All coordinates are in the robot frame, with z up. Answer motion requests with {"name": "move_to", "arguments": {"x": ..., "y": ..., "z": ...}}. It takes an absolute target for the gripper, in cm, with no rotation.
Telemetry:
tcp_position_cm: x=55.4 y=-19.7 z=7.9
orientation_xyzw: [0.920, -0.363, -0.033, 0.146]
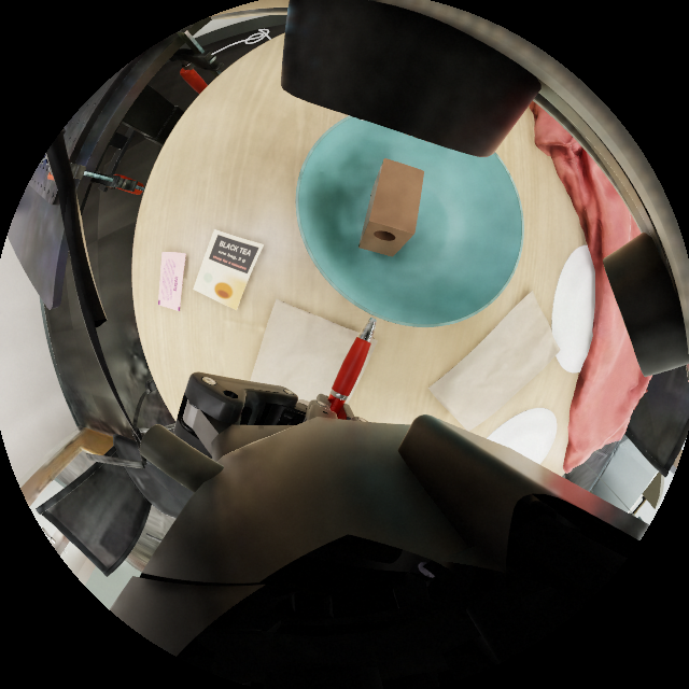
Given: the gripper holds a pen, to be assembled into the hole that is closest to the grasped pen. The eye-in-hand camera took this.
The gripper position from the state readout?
x=55.4 y=-19.7 z=7.9
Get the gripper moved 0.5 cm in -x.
{"name": "move_to", "arguments": {"x": 54.9, "y": -19.7, "z": 7.9}}
